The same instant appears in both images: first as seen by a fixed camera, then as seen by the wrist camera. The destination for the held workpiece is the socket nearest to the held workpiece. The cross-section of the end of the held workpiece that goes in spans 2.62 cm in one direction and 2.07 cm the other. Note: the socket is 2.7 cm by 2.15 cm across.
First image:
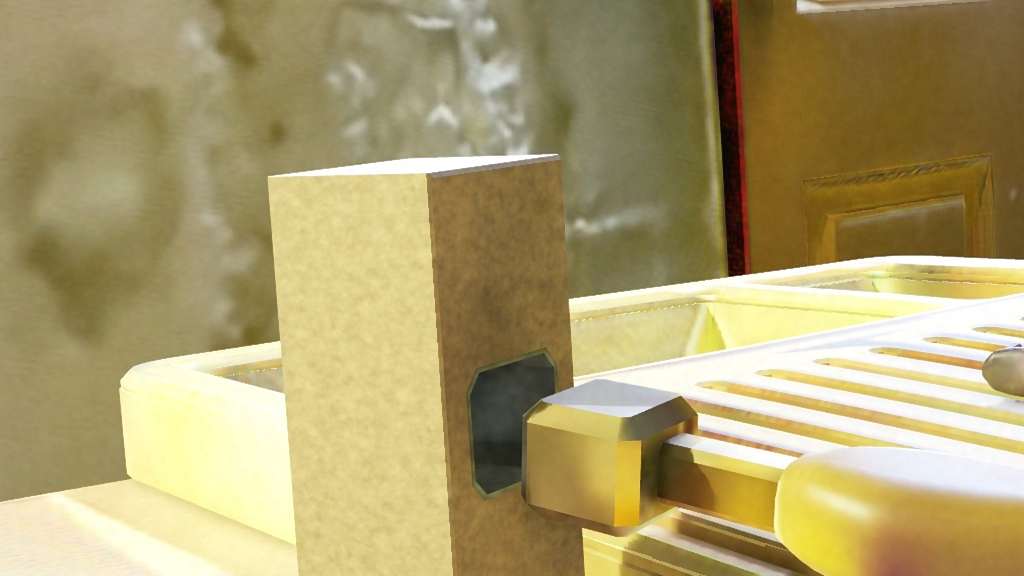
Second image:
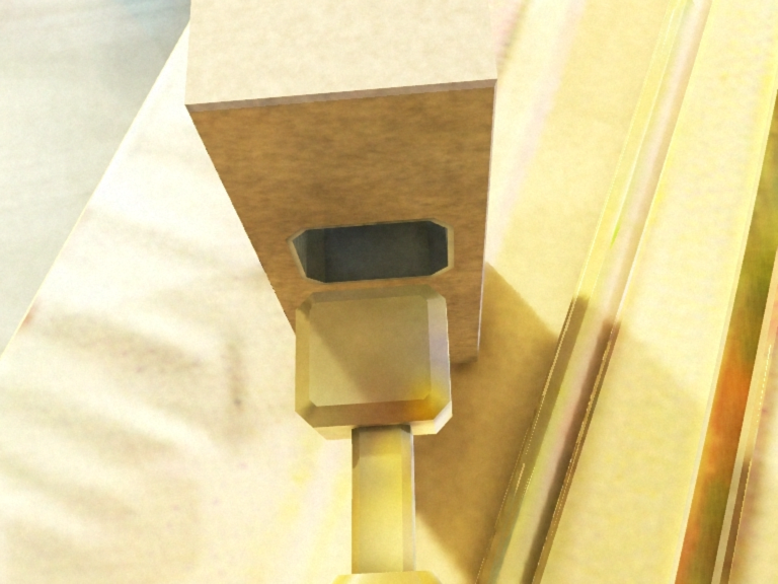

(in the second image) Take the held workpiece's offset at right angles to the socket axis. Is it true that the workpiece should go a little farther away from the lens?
No
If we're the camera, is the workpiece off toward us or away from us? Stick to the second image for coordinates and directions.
away from us
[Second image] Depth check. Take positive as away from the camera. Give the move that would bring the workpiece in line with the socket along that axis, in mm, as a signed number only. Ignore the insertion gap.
-3
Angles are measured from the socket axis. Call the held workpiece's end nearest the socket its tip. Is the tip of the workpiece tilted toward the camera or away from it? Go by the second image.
toward
